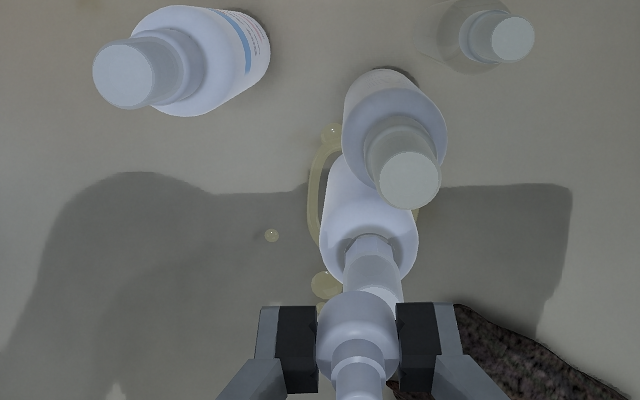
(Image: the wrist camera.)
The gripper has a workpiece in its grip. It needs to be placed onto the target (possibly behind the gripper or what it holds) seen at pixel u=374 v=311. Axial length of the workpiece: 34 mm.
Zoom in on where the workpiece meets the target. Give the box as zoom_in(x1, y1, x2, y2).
zoom_in(280, 220, 460, 400)
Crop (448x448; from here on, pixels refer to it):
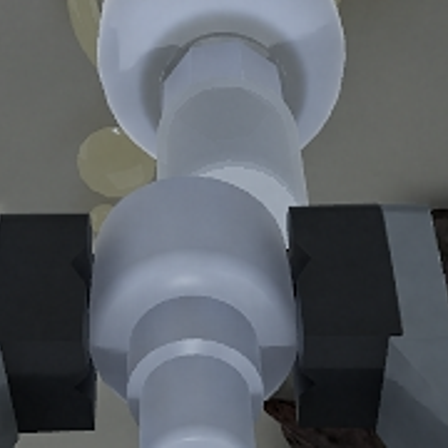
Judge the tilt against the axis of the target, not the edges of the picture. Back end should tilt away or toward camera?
toward
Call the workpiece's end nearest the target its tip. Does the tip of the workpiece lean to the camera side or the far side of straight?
It leans to the camera side, by 3°.
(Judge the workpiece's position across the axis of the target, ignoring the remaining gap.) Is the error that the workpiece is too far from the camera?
Yes
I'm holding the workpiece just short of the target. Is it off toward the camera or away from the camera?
It's off away from the camera.
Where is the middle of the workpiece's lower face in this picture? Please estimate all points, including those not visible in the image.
(190, 260)
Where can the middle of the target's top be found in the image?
(233, 227)
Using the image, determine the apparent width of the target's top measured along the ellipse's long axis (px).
145 px
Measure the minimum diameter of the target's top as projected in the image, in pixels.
126 px
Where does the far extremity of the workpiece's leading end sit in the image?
(194, 340)
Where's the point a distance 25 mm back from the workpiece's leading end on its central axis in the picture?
(195, 410)
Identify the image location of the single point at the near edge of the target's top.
(231, 162)
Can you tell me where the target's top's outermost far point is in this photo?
(236, 290)
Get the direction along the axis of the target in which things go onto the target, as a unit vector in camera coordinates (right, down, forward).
[0.06, -0.31, 0.95]
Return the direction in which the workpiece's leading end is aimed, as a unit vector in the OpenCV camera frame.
[0.04, -0.36, 0.93]
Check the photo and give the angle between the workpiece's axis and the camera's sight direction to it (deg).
34°
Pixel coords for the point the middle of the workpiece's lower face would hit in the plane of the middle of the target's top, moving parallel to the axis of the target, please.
(189, 251)
